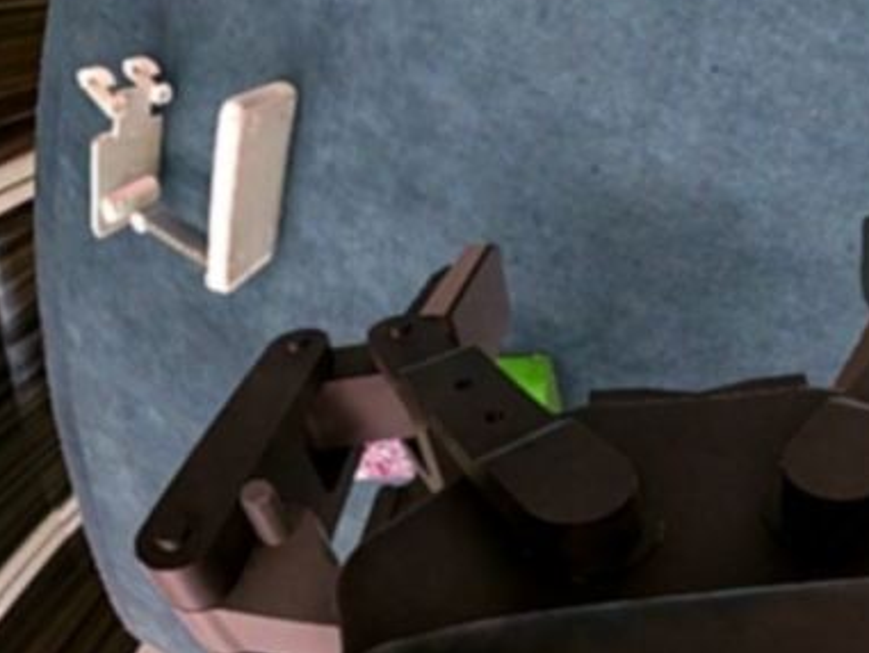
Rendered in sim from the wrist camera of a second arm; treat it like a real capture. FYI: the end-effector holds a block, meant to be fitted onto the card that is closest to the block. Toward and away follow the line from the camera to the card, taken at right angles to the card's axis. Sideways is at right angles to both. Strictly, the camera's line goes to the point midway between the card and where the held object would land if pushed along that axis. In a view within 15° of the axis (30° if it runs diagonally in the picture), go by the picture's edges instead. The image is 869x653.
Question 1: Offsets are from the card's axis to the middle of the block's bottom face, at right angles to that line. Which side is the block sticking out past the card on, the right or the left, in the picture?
left

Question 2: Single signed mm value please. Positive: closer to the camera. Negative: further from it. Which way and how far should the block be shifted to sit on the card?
-19.1

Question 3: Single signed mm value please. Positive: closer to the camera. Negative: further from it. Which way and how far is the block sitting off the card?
19.1

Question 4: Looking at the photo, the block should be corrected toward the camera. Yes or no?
No

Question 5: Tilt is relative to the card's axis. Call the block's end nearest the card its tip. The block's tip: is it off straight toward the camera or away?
Toward, by 5°.

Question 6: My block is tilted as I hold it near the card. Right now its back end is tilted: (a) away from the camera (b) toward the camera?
a

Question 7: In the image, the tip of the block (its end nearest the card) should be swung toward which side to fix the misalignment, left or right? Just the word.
right

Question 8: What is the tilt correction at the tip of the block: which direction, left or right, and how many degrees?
Right, 4°

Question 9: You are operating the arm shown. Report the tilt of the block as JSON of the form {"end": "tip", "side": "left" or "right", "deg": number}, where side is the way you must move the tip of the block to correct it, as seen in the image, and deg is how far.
{"end": "tip", "side": "right", "deg": 4}
